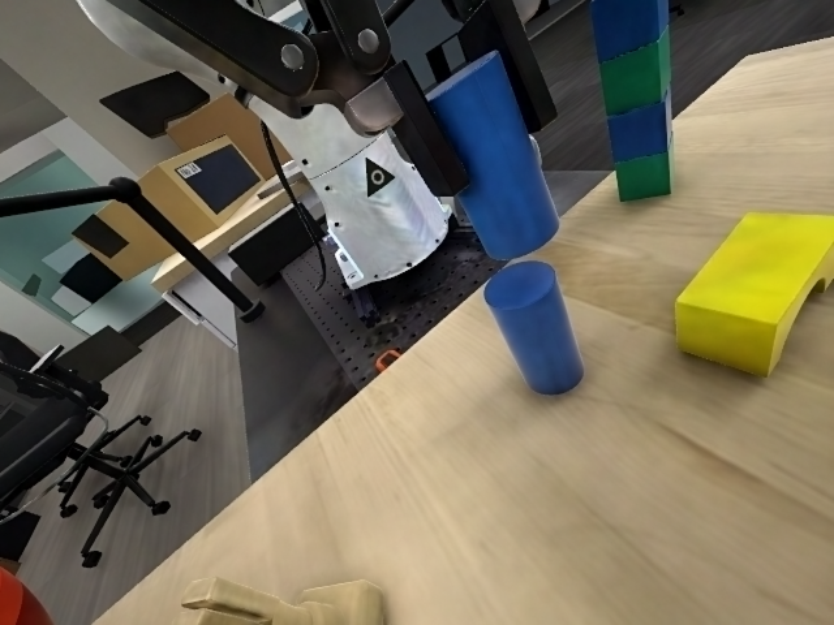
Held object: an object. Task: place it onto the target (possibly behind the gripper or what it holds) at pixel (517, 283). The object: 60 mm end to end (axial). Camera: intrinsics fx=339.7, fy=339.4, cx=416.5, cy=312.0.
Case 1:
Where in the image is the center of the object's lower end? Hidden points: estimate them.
(521, 236)
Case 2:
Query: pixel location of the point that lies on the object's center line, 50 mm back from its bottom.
(466, 111)
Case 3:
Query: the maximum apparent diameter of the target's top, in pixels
76 px
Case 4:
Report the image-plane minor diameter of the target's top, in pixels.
44 px
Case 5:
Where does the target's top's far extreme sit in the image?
(511, 264)
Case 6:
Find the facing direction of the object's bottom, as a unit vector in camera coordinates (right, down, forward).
[0.51, 0.69, 0.51]
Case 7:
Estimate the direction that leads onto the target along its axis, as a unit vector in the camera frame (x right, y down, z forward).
[0.46, 0.69, 0.55]
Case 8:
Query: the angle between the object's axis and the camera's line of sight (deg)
61°
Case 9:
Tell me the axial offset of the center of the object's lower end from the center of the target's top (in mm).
14.7 mm
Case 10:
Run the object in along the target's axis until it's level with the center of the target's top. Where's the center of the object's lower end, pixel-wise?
(531, 265)
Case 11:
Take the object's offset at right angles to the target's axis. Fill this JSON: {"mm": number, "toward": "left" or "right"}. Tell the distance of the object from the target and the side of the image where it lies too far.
{"mm": 7.6, "toward": "right"}
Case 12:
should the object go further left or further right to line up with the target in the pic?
further left
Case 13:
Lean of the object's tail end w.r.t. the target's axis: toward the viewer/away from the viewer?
away
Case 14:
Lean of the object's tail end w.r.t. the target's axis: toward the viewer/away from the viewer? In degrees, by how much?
away, 2°
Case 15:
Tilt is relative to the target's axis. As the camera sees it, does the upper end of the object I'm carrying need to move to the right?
Yes
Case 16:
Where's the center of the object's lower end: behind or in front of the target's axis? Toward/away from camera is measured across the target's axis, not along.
behind
